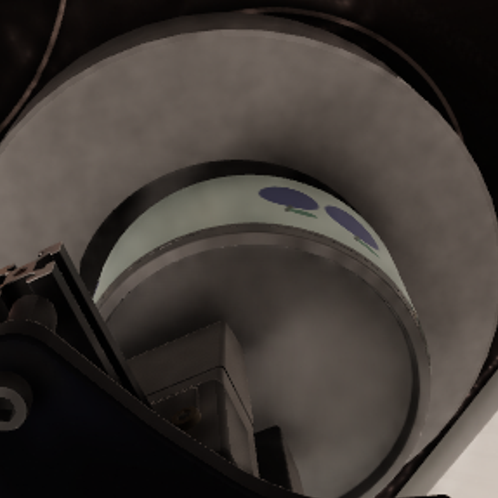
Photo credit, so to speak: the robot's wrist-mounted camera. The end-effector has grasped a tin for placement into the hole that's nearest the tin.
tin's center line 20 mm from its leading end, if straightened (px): (258, 376)
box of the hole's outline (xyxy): [72, 159, 389, 445]
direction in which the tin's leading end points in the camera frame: [-0.05, -0.42, 0.91]
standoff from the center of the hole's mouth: 4.9 mm
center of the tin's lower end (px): (249, 325)
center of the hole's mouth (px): (233, 314)
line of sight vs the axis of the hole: 28°
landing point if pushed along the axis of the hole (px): (247, 314)
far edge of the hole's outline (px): (254, 443)
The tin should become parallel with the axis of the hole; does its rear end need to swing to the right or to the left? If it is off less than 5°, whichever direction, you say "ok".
ok
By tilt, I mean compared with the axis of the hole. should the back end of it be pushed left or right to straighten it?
right
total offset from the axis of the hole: 3.0 mm
